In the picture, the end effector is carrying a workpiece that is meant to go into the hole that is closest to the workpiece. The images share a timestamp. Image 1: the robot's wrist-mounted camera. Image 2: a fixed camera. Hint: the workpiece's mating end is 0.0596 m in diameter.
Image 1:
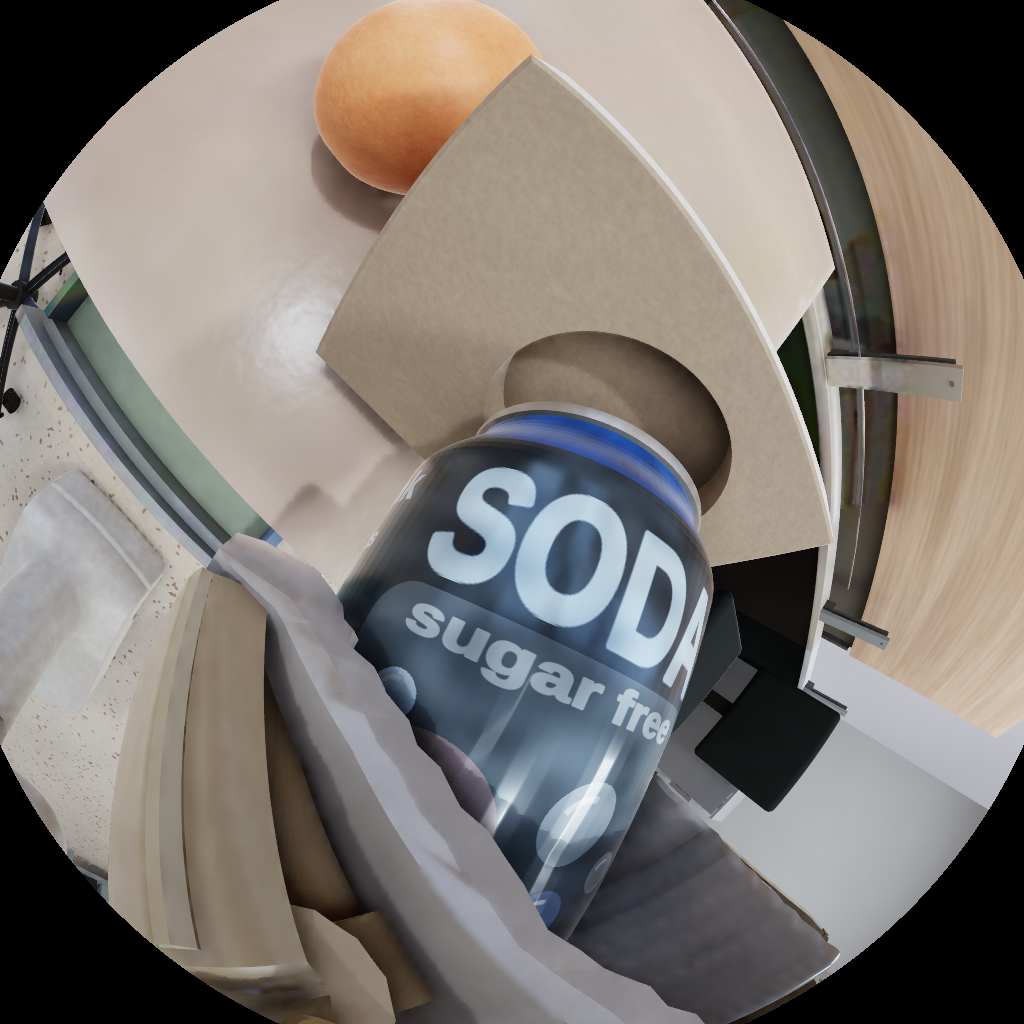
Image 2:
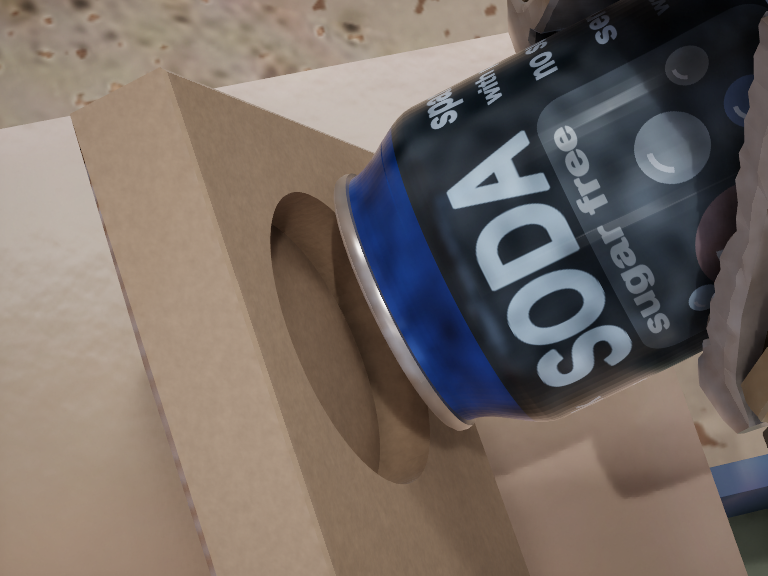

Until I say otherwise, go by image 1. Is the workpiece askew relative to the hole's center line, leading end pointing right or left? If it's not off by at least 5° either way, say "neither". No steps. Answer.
neither
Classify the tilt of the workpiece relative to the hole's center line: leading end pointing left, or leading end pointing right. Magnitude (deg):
right, 1°
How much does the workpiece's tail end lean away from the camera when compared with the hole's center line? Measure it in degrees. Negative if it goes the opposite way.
+8
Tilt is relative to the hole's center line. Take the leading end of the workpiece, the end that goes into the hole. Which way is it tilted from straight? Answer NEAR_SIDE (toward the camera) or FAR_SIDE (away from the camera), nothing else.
NEAR_SIDE
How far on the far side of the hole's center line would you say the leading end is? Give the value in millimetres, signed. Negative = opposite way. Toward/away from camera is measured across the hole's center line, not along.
+5.3
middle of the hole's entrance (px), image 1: x=600, y=452
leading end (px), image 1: x=582, y=493
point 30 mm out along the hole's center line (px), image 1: x=558, y=555
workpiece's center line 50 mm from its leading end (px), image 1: x=483, y=705
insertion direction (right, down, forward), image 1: [0.40, -0.72, 0.56]
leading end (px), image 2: x=399, y=304
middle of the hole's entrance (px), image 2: x=355, y=335
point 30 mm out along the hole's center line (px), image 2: x=493, y=276
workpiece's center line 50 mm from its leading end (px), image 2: x=634, y=190
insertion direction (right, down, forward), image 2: [-0.87, 0.38, 0.32]
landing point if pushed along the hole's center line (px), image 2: x=358, y=322
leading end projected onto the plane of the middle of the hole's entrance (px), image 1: x=593, y=467
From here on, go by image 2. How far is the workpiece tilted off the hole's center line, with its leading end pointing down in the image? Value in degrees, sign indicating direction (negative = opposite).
+3
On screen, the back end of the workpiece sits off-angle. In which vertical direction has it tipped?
Up
